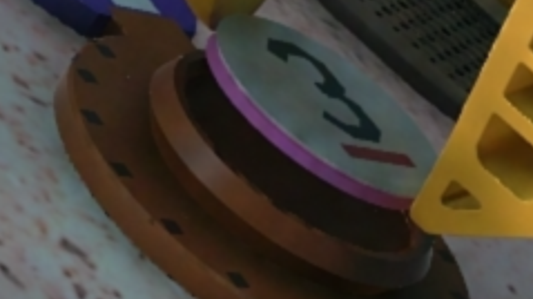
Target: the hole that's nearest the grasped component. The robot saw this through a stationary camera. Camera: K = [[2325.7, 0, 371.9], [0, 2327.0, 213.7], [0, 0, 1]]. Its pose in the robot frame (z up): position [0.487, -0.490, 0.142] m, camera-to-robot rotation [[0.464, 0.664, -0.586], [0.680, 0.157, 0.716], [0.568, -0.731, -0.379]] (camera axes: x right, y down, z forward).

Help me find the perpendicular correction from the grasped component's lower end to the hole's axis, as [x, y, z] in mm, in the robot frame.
[-0.1, 2.3, 0.0]

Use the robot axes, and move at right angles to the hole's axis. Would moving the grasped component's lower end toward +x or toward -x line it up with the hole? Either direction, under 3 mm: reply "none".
none

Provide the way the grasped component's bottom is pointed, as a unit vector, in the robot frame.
[0.01, -0.02, -1.00]

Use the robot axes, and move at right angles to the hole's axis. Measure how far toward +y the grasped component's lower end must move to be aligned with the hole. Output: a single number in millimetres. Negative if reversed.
2.3

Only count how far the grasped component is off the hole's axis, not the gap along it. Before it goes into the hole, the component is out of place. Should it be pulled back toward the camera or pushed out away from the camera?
Pushed out

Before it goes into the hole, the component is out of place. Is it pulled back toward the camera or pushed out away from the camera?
Pulled back

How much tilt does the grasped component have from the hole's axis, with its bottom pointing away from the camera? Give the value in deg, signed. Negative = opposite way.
-1
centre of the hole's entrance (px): (306, 152)
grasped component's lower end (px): (319, 119)
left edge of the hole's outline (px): (190, 65)
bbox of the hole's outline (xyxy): [184, 57, 423, 251]
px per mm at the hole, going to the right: 6.8
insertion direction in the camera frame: [-0.57, 0.73, 0.38]
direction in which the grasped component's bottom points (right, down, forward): [-0.57, 0.73, 0.36]
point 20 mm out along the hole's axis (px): (383, 49)
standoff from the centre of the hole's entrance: 6.0 mm
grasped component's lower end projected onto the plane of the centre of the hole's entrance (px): (296, 150)
